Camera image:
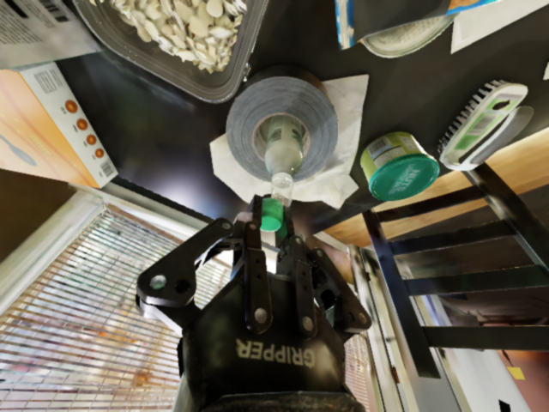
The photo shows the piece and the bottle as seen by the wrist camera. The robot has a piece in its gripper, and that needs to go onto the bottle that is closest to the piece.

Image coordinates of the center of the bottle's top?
(281, 201)
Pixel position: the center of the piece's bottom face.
(270, 206)
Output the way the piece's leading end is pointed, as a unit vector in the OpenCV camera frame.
[0.07, -0.77, 0.64]
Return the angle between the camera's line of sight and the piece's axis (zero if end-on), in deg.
51°
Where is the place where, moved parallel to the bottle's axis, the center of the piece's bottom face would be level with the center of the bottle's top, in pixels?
(270, 203)
